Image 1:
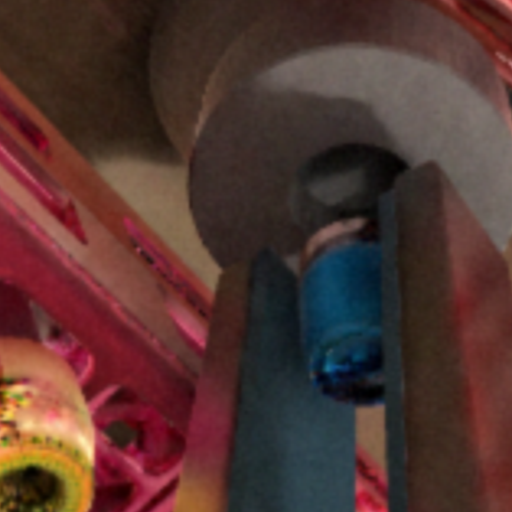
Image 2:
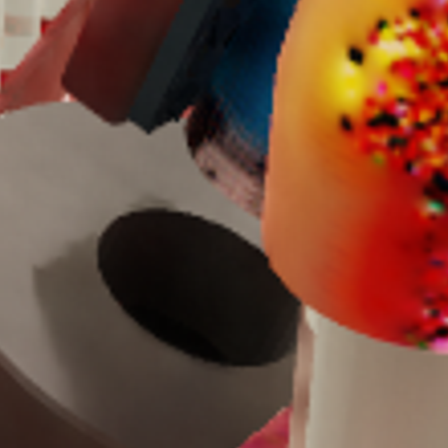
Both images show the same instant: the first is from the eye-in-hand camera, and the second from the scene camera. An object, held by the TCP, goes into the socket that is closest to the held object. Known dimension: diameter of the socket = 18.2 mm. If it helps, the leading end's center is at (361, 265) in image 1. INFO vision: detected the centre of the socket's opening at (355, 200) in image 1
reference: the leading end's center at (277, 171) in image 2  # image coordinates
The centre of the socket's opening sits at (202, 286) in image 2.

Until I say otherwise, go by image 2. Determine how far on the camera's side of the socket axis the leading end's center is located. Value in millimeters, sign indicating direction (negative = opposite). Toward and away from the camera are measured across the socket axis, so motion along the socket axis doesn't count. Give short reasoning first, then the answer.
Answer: Image 2: leading end at (277, 171), socket at (202, 286)
Image 1: leading end at (361, 265), socket at (355, 200)
Let g be the gap along the axis, d the offset away from image 2's camera, and s the offset to the right in image 2
s ≈ 0.8 mm
In image 2 it looks 10.9 mm out along the axis: 0.81 g + 0.58 d = 10.9
In image 1 it looks 0.7 mm across the axis (right is positive): 0.72 d - 0.69 s = 0.7
Solving: g = 12.2 mm, d = 1.7 mm
Answer: -1.7

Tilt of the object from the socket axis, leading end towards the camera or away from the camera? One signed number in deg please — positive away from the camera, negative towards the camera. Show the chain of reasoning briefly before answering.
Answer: Leading end at (277, 171)
10 mm back along its center line: (333, 73)
If it were straight, that would be at (330, 75)
The difference has a component of 3.7 px away from the camera
At about 6.57 px/mm, that's 3.7 / 6.57 = 0.6 mm
Its back end leans asin(0.6 / 10) = 3° that way, so its leading end points towards the camera
Answer: -3
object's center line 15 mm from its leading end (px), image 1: (366, 347)
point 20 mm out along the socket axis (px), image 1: (355, 293)
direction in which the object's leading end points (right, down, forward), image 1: [-0.03, -0.69, 0.72]
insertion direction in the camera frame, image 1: [0.00, -0.66, 0.75]
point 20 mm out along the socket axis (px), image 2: (303, 101)
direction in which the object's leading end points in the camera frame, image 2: [-0.47, 0.69, 0.55]
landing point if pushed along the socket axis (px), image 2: (217, 279)
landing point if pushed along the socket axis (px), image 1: (360, 211)
